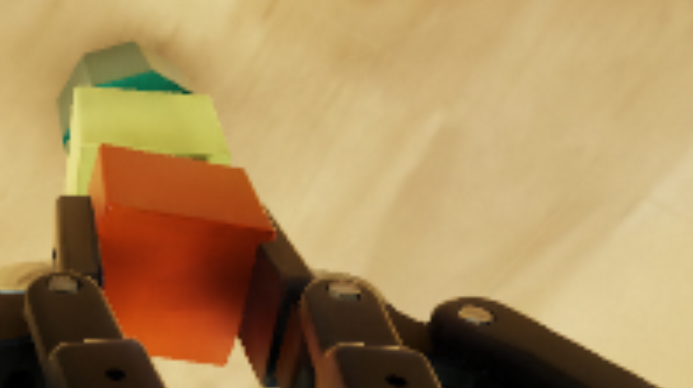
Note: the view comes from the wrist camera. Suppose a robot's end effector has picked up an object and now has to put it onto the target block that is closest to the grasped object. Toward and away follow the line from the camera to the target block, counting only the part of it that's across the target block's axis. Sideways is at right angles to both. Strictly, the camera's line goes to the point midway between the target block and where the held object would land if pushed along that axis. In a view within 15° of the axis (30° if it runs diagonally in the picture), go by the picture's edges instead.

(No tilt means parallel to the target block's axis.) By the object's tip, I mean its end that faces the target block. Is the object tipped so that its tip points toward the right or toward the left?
Its tip points toward the right.
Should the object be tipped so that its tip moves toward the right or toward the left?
Its tip should move toward the left.
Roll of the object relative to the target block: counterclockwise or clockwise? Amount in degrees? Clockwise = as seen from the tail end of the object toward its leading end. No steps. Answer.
Clockwise, 7°
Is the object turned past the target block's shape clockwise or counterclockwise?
clockwise
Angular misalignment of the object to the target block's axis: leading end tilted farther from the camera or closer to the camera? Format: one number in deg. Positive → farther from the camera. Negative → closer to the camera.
-5
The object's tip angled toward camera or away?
toward
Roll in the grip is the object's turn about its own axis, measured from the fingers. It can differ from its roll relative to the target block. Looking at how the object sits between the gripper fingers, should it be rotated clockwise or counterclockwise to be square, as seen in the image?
Counterclockwise
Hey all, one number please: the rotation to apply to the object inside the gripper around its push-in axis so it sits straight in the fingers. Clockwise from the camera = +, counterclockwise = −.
-9°
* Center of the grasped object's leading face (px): (154, 219)
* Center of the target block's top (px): (148, 208)
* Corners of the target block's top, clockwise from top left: (79, 143), (234, 154), (212, 268), (67, 259)
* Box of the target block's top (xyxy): [67, 143, 234, 268]
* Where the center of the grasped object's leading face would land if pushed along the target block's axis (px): (150, 208)
